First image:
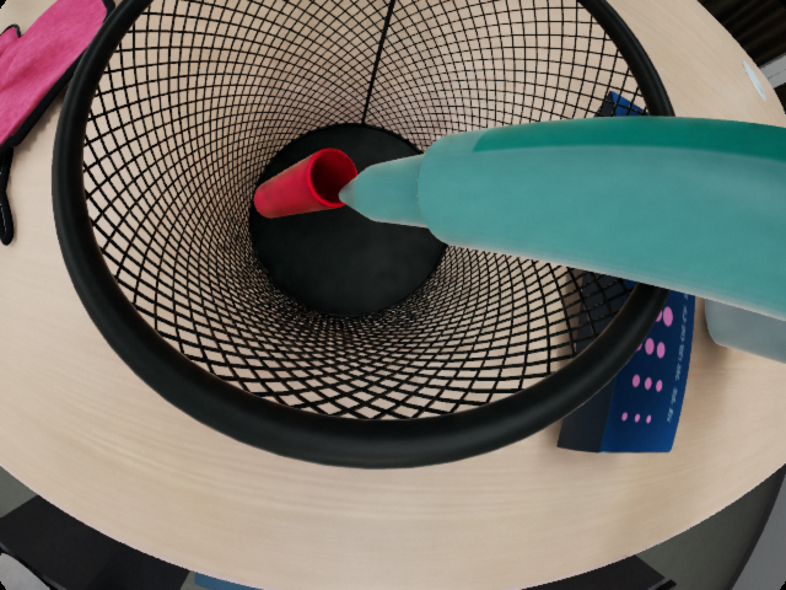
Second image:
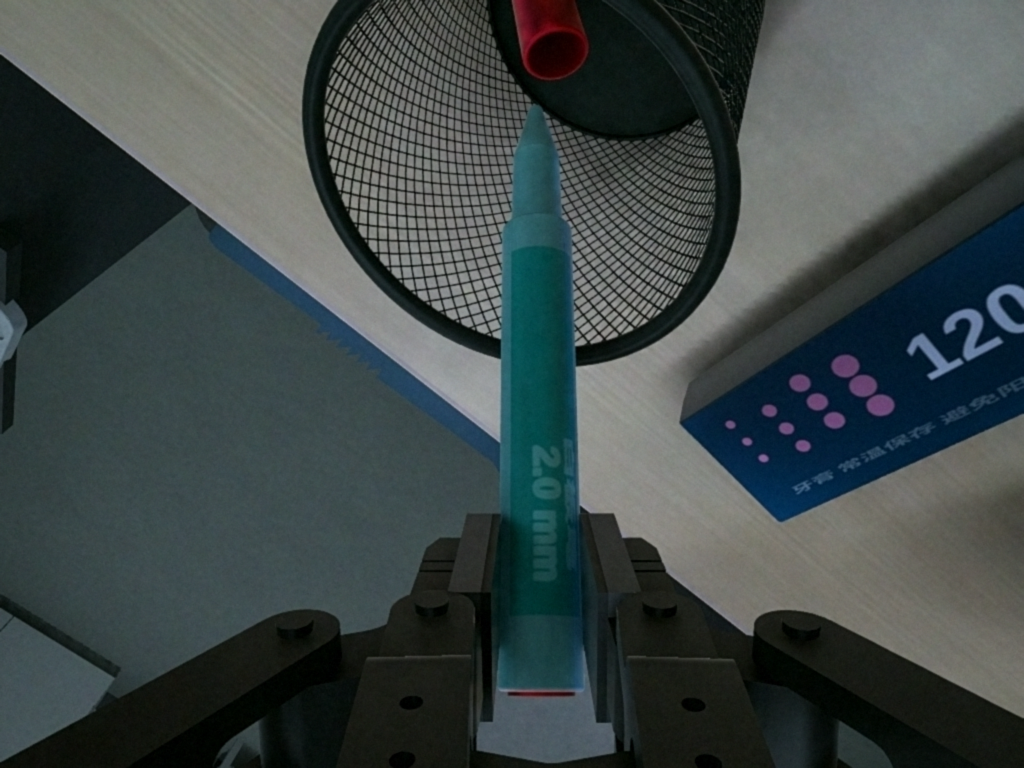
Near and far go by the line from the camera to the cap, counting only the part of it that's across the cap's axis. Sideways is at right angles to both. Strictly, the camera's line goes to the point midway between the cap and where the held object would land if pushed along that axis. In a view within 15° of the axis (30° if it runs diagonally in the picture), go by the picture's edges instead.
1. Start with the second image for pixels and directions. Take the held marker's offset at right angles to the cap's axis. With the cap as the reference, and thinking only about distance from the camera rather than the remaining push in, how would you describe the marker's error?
Further from the camera than the target

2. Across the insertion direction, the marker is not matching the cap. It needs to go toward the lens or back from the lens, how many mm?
Toward the lens, 3.3 mm.

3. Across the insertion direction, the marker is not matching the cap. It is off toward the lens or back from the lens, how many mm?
Back from the lens, 3.3 mm.

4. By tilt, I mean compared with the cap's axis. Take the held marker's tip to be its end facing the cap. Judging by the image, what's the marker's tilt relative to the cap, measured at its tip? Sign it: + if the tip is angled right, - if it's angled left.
10°

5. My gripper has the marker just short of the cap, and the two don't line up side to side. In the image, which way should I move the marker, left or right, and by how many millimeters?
Right, 7.9 mm

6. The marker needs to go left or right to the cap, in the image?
Right
